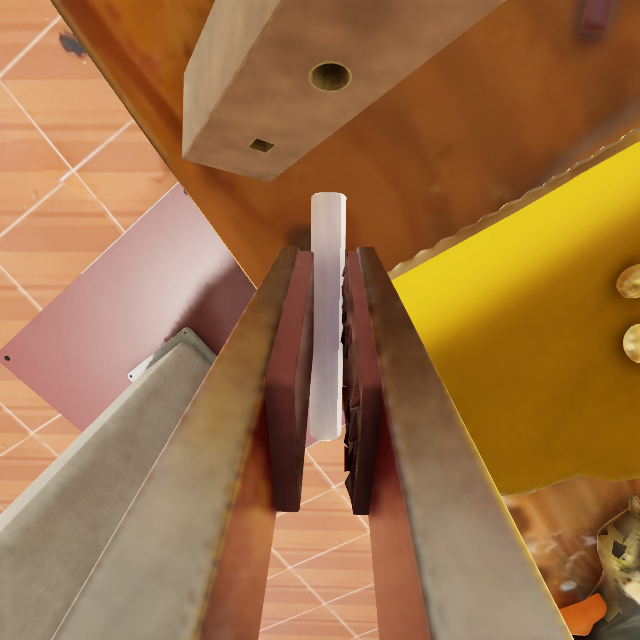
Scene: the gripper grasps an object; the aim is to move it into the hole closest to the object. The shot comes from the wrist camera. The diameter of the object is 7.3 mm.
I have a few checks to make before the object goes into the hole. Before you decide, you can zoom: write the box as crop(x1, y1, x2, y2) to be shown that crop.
crop(140, 30, 500, 390)
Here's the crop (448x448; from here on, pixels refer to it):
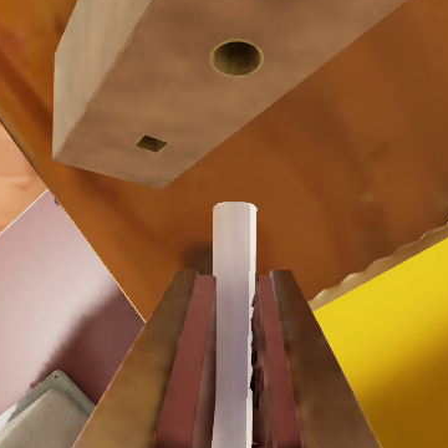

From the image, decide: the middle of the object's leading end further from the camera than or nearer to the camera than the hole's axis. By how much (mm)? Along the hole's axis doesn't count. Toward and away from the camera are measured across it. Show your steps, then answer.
Leading end at (234, 205), hole at (236, 59)
Gap along the axis ≈ 26.4 mm
Pushed straight in, it lands at (235, 52)
Its miss has a component of 6.6 px nearer to the camera
Scale that way ≈ 4.16 px/mm
Offset = 6.6 / 4.16 = 1.6 mm
=> 1.6 mm nearer

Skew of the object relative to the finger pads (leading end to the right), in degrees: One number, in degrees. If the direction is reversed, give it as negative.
0

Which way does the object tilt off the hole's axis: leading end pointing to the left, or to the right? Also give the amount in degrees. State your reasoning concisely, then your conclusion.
Leading end at (234, 205)
30 mm back along its center line: (232, 380)
If it were straight, that would be at (234, 383)
The difference has a component of 1.7 px to the left
At about 5.81 px/mm, that's 1.7 / 5.81 = 0.3 mm
Its rear end leans asin(0.3 / 30) = 1° that way, so its leading end points to the right
=> 1 degree right

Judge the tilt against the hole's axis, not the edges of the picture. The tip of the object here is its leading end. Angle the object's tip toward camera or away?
away

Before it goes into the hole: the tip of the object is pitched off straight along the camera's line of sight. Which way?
Toward the lens

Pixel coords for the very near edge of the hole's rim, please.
(236, 41)

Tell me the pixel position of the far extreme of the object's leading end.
(235, 209)

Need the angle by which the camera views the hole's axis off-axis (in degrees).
54

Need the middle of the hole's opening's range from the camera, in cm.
9.5 cm

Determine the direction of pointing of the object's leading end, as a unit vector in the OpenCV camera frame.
[0.01, -0.99, -0.16]
